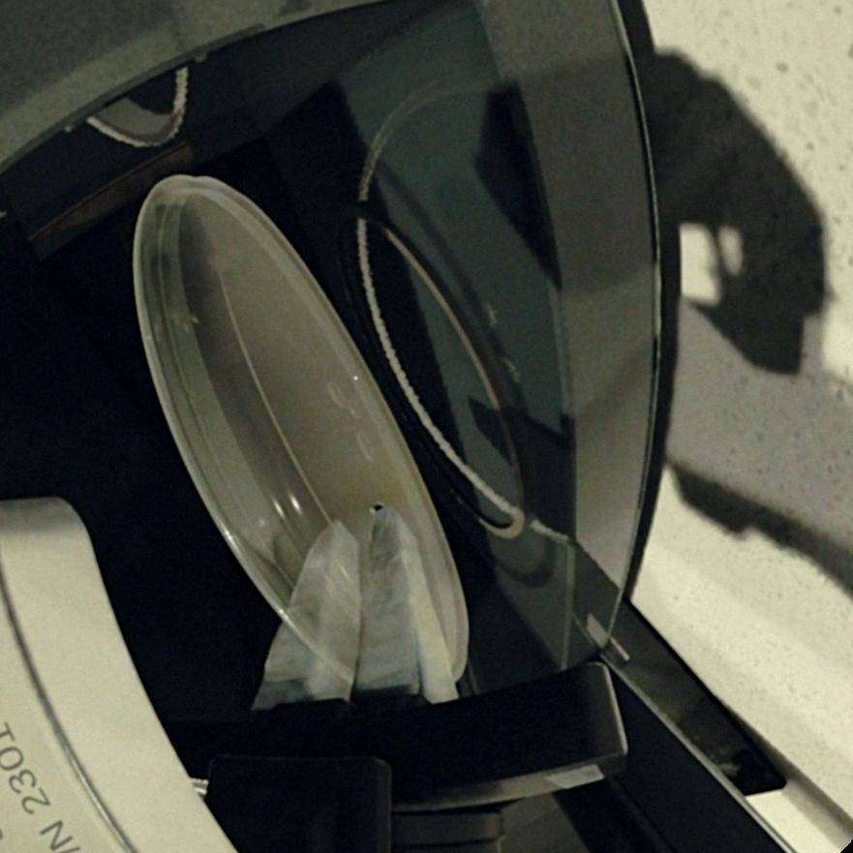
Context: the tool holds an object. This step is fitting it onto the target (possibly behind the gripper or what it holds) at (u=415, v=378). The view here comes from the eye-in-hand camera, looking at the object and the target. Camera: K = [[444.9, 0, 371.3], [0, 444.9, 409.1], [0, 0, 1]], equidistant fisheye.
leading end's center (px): (362, 410)
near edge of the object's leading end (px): (286, 452)
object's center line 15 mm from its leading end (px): (336, 424)
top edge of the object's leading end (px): (257, 205)
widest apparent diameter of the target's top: 370 px
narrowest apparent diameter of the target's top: 92 px
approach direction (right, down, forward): [0.88, -0.46, 0.10]
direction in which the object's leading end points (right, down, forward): [0.88, -0.45, -0.13]
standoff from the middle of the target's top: 31.7 mm
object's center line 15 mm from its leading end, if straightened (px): (336, 424)
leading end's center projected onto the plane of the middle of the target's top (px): (417, 382)

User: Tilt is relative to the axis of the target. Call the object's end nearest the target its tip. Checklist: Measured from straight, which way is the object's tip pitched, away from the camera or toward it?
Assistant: The tip is pitched 13.4° toward the camera.

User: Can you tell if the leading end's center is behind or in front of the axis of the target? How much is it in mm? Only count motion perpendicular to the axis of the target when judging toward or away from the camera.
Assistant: Unclear from this view: somewhere between 4.0 mm in front and 6.0 mm behind. A closer look or another angle would help.
